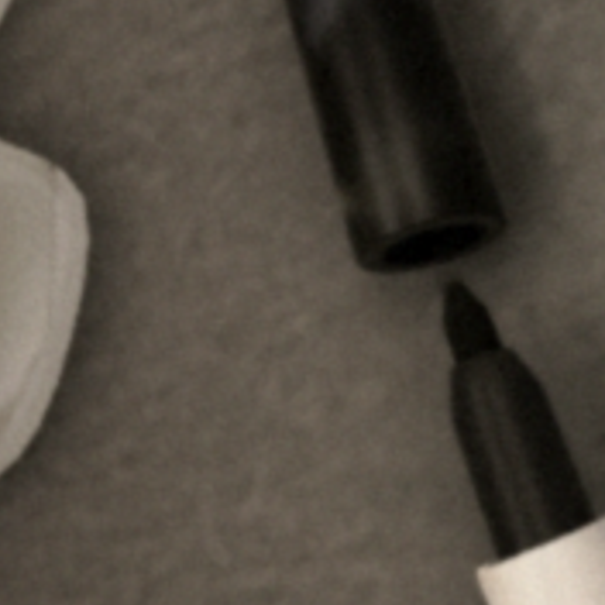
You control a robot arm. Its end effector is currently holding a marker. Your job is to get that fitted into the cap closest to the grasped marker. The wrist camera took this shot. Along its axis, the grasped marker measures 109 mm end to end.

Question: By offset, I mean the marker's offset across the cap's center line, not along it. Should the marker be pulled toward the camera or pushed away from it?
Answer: pushed
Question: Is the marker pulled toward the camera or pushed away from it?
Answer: pulled
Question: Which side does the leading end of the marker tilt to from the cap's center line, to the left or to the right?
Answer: Left
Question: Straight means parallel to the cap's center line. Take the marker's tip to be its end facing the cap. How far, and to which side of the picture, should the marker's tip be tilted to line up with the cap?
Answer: 3° to the right
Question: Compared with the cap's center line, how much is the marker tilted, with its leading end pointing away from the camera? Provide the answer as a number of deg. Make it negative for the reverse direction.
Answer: 0
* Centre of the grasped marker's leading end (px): (452, 284)
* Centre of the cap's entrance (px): (435, 245)
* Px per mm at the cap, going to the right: 10.9
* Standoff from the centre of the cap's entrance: 6.2 mm
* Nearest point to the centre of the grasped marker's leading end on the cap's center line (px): (454, 307)
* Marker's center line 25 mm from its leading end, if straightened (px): (544, 570)
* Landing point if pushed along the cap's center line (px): (430, 216)
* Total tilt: 3°
